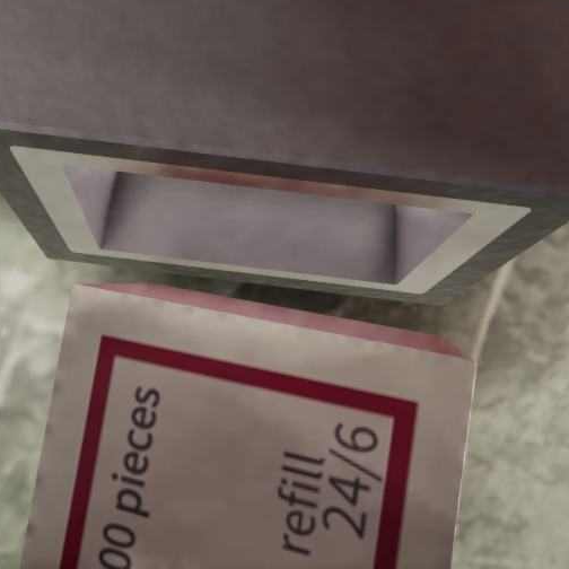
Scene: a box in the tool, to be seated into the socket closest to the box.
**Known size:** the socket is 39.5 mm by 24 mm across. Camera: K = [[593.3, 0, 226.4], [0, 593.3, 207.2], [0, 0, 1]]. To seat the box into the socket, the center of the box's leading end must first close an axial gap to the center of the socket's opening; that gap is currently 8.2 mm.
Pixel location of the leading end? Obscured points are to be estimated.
x=276, y=312

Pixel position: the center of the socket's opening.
x=256, y=234

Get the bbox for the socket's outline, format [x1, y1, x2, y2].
[61, 164, 474, 285]

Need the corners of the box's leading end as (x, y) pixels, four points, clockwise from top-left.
x=70, y=282, x=153, y=283, x=447, y=337, x=478, y=360

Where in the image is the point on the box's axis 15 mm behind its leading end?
x=254, y=450

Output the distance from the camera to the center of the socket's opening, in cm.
6.7 cm

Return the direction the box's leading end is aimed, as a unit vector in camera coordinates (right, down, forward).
[0.16, -0.98, 0.08]

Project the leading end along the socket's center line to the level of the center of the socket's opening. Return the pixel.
x=281, y=243

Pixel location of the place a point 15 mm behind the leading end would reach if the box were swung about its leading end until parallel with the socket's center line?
x=264, y=458

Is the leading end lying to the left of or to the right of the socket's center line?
Right

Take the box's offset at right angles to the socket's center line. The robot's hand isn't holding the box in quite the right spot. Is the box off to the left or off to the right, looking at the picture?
It's off to the right.

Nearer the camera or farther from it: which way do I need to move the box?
Nearer the camera.

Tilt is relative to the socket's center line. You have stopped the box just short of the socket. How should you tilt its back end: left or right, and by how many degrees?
Right, 4.0°

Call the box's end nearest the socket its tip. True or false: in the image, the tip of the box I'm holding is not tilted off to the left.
True

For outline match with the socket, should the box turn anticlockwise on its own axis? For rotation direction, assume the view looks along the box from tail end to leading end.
No

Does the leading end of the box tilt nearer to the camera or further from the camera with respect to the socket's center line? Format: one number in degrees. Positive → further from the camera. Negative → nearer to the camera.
-18.6

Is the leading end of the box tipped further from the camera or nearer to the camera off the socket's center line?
Nearer
